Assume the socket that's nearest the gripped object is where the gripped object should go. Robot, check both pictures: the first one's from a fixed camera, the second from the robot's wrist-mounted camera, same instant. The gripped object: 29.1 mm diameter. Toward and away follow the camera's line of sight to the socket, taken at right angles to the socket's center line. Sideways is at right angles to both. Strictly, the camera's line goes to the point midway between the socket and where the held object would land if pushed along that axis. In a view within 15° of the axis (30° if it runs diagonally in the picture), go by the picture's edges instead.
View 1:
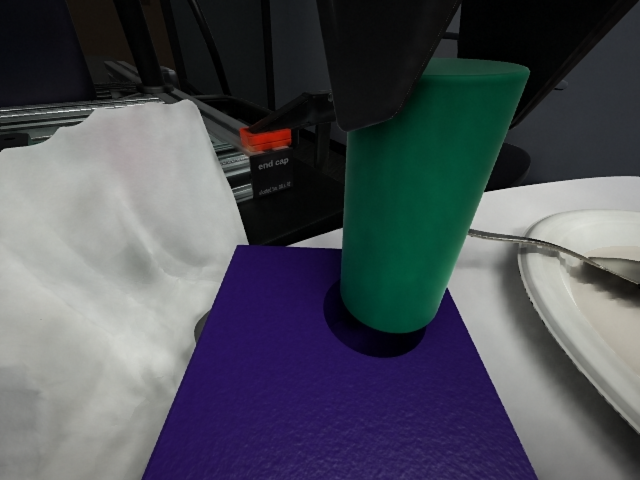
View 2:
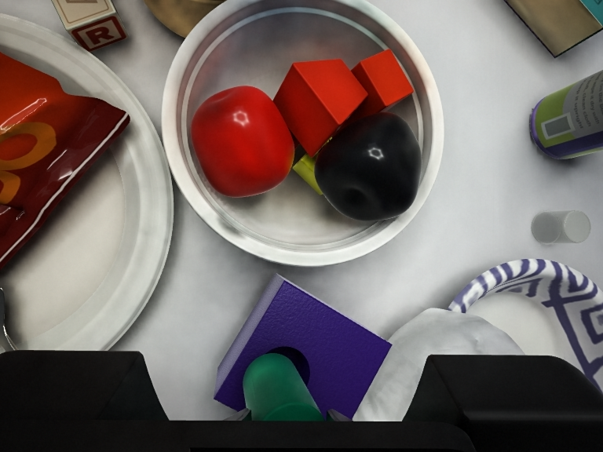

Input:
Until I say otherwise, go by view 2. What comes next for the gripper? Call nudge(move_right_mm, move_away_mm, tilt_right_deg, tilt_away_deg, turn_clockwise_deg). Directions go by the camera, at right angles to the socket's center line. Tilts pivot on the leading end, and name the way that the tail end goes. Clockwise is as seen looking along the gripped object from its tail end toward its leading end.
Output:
nudge(7.0, 0.0, -2, -2, 0)
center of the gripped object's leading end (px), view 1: (387, 292)
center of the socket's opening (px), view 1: (373, 308)
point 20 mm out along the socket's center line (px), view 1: (386, 257)
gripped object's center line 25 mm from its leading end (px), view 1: (401, 224)
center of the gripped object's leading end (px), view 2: (270, 380)
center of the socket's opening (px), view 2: (282, 374)
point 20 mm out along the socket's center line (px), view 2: (287, 389)
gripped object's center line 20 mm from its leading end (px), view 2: (276, 397)
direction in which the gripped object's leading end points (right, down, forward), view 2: [-0.22, 0.01, 0.98]
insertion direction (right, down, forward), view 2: [-0.17, 0.04, 0.98]
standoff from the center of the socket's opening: 1.5 mm
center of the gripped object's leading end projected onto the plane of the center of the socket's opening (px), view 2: (270, 379)
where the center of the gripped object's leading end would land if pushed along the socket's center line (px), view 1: (386, 295)
